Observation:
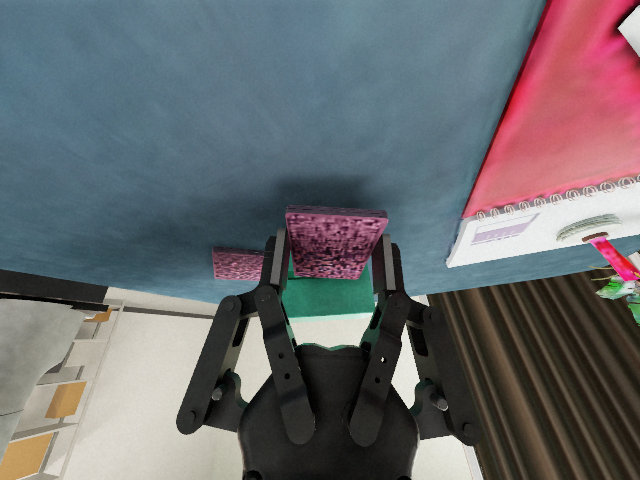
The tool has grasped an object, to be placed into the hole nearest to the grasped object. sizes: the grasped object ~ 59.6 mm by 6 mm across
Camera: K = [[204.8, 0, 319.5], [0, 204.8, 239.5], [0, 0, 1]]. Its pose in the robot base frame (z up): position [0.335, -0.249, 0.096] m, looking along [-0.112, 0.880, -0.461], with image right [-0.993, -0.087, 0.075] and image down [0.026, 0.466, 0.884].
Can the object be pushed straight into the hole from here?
Not yet. Tilt the object's tail end 3.8° right and 4.3° towards the camera, pivoting on its leading end. Twist it 6.7° counterclockwise, as seen from its tail end. Shift the object 0.75 cm left and 0.28 cm away from the camera. Then slide it straight in.

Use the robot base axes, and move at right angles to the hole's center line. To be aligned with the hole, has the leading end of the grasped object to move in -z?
Yes

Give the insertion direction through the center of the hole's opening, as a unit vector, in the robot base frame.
[0.00, 1.00, 0.00]

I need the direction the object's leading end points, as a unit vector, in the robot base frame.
[-0.04, 0.99, 0.09]
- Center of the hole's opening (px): (318, 274)
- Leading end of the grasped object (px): (326, 275)
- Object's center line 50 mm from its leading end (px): (331, 247)
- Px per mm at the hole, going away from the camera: 1.0
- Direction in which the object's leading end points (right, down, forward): [-0.04, 0.55, 0.84]

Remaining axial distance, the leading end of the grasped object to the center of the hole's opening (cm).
Unclear from this far: probably 0.30 to 2.50 cm. A closer look would settle it.
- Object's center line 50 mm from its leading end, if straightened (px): (334, 253)
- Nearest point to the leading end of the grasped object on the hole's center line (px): (319, 269)
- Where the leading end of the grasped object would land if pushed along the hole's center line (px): (324, 279)
